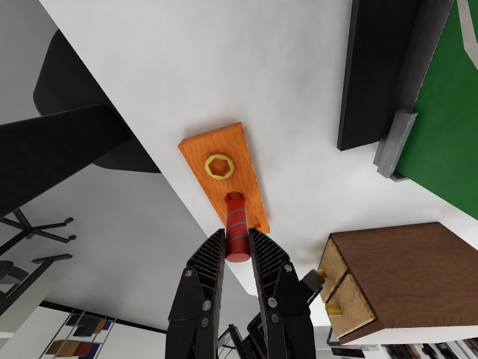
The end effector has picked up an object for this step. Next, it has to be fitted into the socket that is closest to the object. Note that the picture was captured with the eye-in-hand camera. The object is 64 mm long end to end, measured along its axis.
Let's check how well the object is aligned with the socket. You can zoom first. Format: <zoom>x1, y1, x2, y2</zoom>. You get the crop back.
<zoom>180, 180, 300, 300</zoom>
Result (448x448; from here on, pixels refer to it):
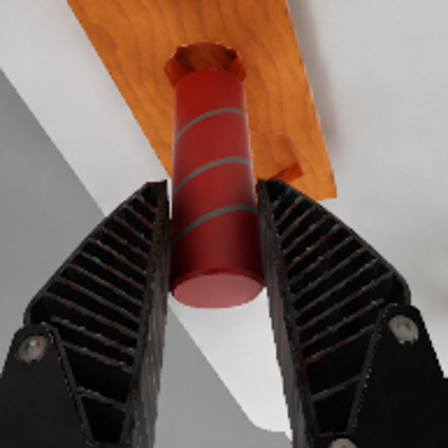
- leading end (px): (209, 90)
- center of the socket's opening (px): (205, 71)
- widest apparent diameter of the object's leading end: 70 px
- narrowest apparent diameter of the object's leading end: 45 px
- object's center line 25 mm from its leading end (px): (212, 154)
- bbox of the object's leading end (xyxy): [174, 66, 244, 111]
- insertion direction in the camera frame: [0.00, -0.60, 0.80]
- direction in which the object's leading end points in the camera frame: [-0.05, -0.65, 0.76]
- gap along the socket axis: 5.5 mm
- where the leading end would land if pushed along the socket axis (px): (209, 78)
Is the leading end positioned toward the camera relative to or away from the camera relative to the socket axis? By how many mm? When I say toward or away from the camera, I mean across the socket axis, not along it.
away, 3.1 mm
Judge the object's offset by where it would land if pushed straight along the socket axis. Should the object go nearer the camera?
Yes
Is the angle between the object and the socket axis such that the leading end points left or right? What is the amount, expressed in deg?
left, 3°
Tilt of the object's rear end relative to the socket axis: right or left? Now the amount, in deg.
right, 3°
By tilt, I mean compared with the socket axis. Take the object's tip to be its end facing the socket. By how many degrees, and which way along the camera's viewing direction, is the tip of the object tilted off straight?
4° toward the camera
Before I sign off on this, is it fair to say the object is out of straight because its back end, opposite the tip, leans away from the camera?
Yes
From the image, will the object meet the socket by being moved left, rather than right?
Yes
